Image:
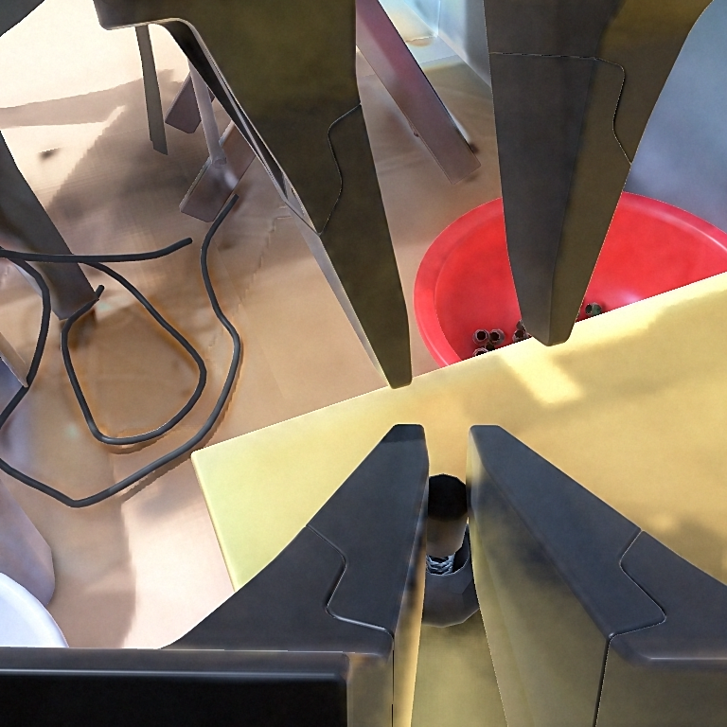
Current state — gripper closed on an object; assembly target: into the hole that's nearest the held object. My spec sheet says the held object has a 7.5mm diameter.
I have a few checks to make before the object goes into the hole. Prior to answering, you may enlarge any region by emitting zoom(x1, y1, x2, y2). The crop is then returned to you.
zoom(350, 460, 510, 620)
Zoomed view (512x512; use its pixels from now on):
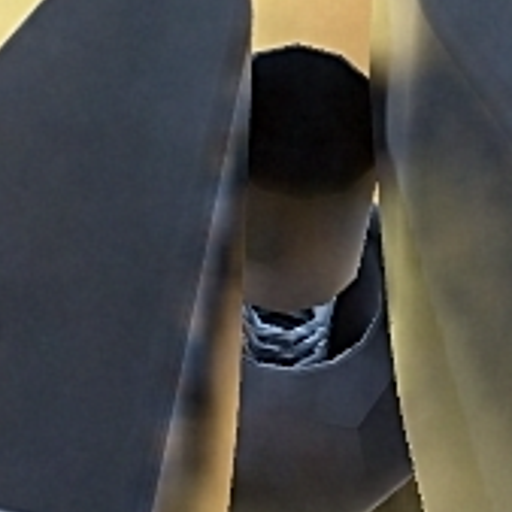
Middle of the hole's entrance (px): (288, 279)
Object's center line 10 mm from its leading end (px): (296, 144)
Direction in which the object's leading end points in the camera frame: [0.01, 0.61, 0.79]
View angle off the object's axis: 26°
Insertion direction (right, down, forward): [0.03, 0.67, 0.74]
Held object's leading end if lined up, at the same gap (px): (292, 235)
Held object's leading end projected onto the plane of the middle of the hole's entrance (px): (279, 285)
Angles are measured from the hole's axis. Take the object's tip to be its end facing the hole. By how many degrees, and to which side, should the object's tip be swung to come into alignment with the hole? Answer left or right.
2 degrees, right
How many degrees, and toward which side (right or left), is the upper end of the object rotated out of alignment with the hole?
2° to the right
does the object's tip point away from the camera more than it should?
yes
